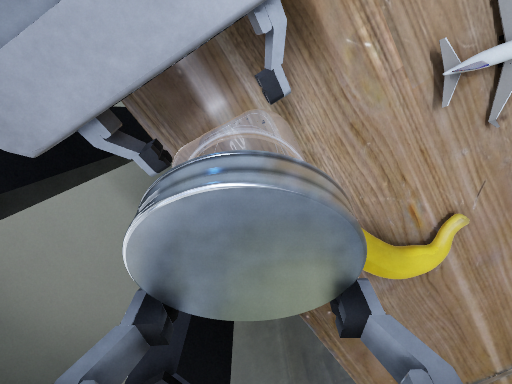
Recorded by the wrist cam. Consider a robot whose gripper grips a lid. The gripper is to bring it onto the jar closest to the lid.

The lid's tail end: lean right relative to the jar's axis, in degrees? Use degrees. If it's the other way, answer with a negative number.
-1

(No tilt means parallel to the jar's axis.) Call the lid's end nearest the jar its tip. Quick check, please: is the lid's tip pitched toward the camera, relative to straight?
Yes

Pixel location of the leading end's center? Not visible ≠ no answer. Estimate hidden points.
[247, 241]

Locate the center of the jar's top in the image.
[246, 207]

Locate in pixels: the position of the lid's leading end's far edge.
[247, 291]

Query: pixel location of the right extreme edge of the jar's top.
[316, 206]

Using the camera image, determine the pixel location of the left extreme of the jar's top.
[174, 207]

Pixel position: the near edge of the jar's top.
[246, 133]

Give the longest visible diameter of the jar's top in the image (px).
142 px

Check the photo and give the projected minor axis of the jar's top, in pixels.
130 px

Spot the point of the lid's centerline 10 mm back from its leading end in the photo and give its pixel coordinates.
[246, 263]

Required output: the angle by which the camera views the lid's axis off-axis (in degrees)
52 degrees

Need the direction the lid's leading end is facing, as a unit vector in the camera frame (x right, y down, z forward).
[-0.02, -0.64, 0.77]

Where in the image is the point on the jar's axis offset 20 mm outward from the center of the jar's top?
[246, 225]

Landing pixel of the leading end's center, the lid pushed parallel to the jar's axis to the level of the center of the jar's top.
[247, 208]

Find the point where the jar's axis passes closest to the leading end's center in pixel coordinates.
[246, 239]

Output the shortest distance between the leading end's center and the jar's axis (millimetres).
0.8 mm
